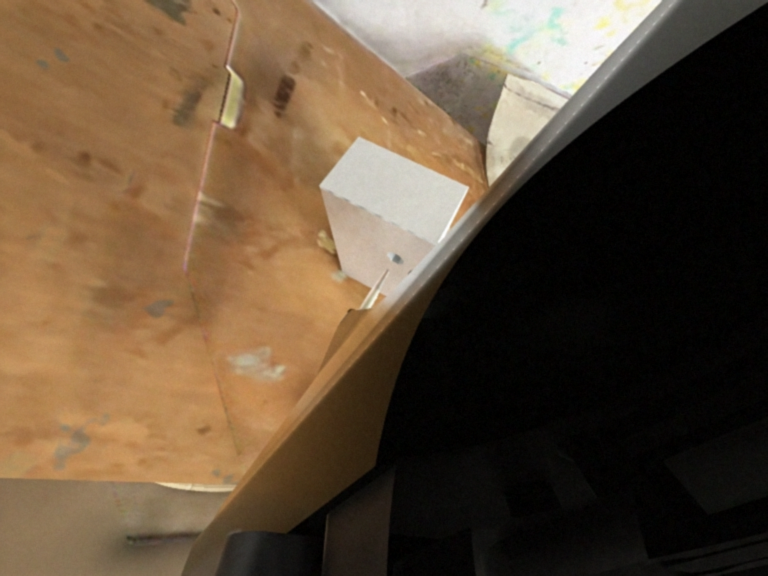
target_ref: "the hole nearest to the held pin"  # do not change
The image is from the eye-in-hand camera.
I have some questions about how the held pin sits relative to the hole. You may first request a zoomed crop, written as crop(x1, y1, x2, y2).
crop(330, 230, 430, 330)
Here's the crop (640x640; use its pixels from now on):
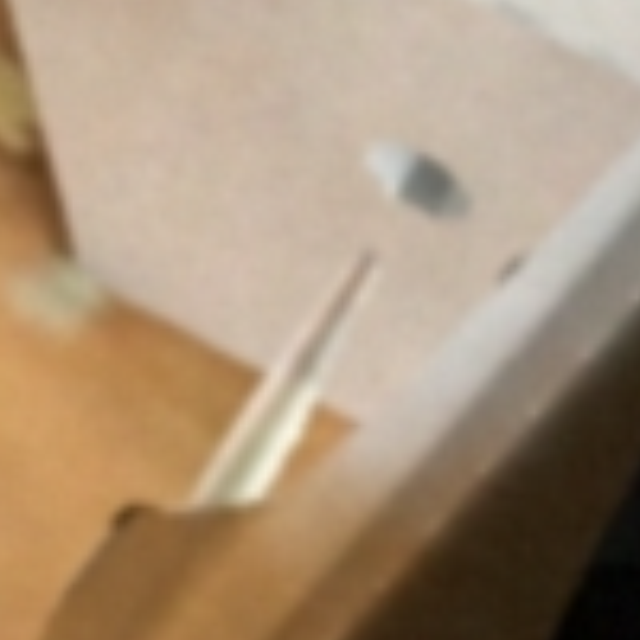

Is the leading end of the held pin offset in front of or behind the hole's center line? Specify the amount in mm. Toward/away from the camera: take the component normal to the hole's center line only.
2 mm in front

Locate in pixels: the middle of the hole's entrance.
(418, 182)

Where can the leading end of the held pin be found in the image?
(373, 250)

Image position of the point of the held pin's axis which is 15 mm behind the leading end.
(276, 413)

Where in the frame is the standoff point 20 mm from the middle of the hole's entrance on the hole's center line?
(290, 394)

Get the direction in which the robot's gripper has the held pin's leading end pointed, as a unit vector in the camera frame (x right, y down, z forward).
[0.47, -0.81, 0.36]

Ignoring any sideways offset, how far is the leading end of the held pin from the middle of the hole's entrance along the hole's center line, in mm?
7 mm

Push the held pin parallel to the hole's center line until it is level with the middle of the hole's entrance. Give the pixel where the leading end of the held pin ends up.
(420, 172)
